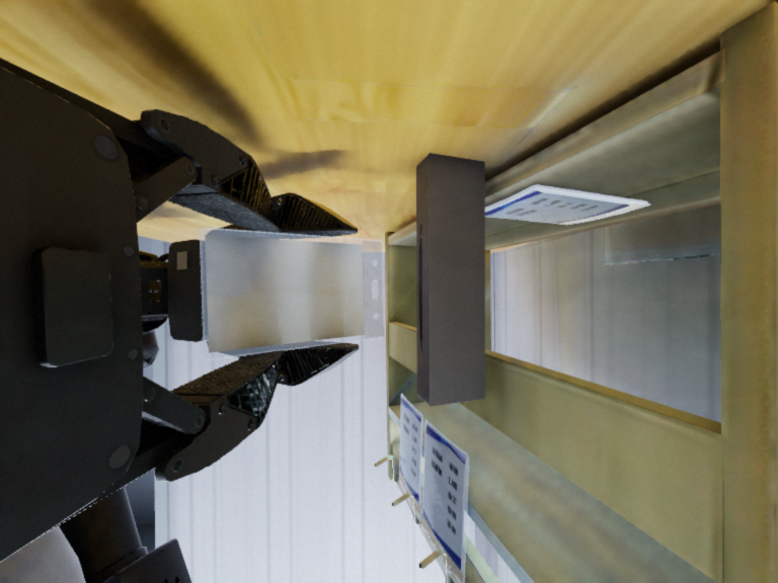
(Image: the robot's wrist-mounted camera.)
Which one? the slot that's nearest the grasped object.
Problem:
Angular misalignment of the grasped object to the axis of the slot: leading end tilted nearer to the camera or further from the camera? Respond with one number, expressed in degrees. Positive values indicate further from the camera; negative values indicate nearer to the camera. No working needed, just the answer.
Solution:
12
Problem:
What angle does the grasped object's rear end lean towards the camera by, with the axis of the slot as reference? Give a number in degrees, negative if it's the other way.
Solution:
12
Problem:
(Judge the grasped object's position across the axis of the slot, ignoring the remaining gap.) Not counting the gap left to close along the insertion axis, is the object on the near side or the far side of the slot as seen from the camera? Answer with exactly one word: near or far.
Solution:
far
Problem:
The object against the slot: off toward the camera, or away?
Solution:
away
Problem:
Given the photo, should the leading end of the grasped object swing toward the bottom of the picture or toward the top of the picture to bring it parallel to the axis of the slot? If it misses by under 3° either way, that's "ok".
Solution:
ok
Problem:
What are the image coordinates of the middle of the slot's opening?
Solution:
[420, 288]
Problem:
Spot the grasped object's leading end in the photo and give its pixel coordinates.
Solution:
[383, 289]
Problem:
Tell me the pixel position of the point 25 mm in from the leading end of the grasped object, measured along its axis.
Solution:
[353, 290]
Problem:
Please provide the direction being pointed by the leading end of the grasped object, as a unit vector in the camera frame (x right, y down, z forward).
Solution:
[0.86, -0.03, 0.51]
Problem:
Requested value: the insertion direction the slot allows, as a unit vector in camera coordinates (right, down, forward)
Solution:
[0.95, -0.01, 0.32]
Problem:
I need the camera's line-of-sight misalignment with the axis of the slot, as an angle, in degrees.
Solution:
65
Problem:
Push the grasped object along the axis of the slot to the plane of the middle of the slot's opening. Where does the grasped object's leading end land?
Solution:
[409, 289]
